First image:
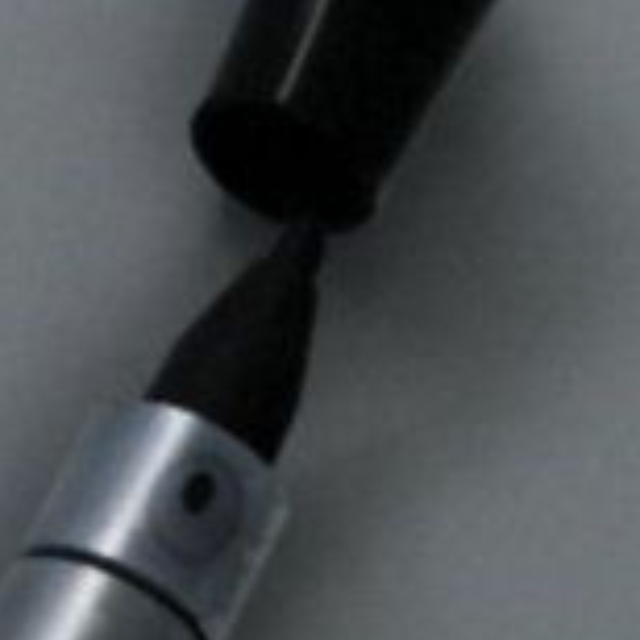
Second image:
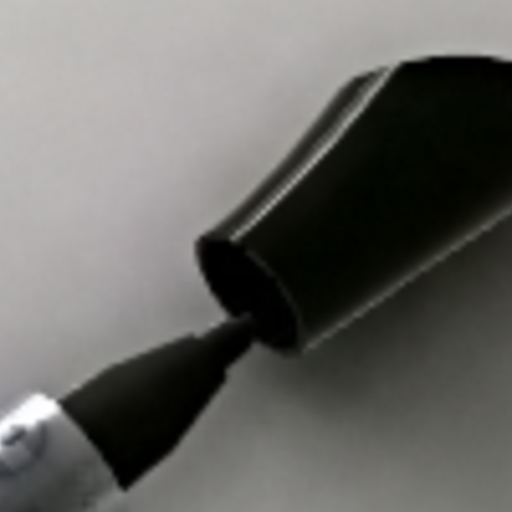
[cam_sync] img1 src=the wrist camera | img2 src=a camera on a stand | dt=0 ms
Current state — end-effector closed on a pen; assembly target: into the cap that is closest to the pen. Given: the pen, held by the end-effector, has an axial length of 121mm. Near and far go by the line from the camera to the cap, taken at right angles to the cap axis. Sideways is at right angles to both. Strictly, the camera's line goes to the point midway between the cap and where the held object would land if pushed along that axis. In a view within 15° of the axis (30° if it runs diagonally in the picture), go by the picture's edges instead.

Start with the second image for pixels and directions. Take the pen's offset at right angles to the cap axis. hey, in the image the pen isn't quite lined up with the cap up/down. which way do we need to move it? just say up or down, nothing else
up

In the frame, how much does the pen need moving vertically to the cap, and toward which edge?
2.4 mm, toward the top edge

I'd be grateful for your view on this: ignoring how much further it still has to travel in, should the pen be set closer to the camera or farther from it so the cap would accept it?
farther
